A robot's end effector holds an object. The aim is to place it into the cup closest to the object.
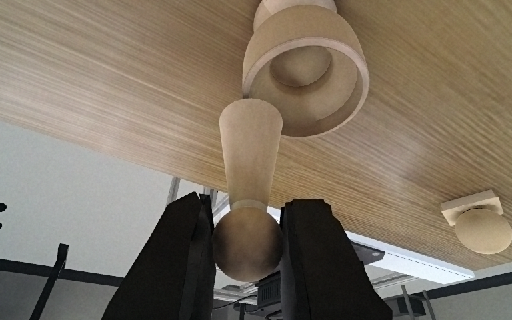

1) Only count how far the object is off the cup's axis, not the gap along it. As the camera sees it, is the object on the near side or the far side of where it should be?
the far side

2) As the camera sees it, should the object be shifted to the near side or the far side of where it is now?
the near side

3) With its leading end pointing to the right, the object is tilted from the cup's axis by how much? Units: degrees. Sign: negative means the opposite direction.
-1

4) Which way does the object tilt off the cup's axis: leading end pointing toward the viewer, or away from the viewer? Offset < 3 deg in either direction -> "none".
none

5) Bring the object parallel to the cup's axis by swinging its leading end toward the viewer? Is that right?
yes

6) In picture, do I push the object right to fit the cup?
Yes
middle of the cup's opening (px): (304, 97)
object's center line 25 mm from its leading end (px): (249, 173)
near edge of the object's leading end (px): (247, 97)
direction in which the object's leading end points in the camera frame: [0.01, -0.76, 0.65]
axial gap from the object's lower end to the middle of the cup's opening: 5 mm
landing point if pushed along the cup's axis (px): (251, 114)
